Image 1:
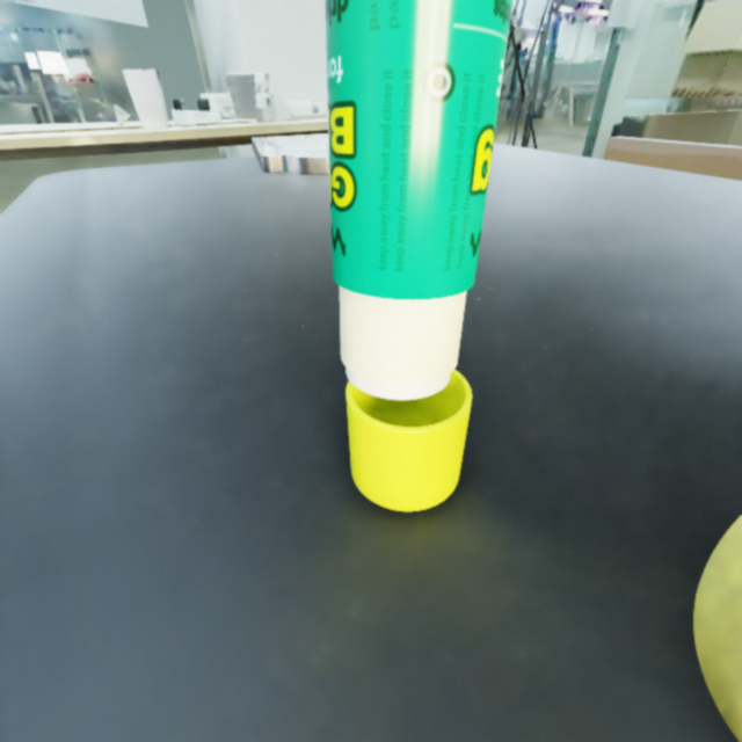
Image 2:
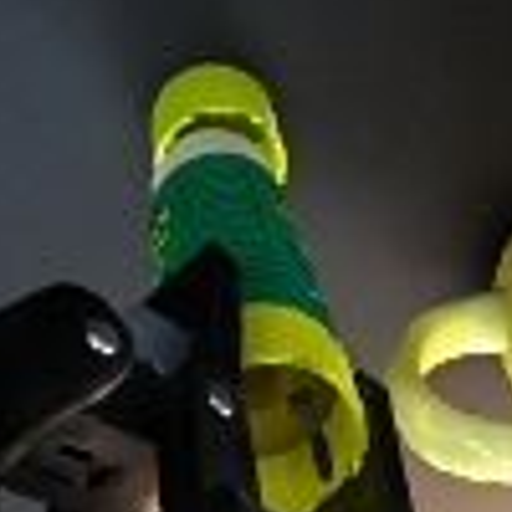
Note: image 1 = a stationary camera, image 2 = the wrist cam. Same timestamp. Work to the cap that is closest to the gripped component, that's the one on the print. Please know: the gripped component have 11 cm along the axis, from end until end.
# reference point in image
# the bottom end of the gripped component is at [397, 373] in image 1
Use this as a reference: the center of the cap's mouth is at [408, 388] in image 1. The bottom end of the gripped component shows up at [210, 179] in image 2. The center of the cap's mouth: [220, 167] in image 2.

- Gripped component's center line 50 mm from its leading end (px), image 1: [410, 133]
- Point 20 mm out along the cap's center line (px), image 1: [412, 315]
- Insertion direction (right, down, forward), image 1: [0.01, 0.82, 0.57]
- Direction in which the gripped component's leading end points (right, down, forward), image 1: [-0.02, 0.88, 0.48]
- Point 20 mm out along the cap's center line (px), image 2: [227, 208]
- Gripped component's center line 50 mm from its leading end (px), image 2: [230, 271]
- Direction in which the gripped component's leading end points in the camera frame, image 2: [-0.07, -0.37, 0.93]
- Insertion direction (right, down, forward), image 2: [-0.07, -0.47, 0.88]
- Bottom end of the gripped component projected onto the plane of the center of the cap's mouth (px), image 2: [208, 170]
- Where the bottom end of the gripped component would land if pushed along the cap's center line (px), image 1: [397, 389]
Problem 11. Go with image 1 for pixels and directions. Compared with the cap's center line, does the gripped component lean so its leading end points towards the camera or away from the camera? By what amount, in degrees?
Towards, 6°
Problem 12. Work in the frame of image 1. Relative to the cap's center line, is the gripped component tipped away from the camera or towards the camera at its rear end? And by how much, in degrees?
Away, 6°
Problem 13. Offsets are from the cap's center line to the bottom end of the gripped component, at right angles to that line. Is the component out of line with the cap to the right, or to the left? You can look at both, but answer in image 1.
left
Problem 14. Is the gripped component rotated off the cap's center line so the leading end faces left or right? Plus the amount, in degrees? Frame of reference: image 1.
Left, 1°
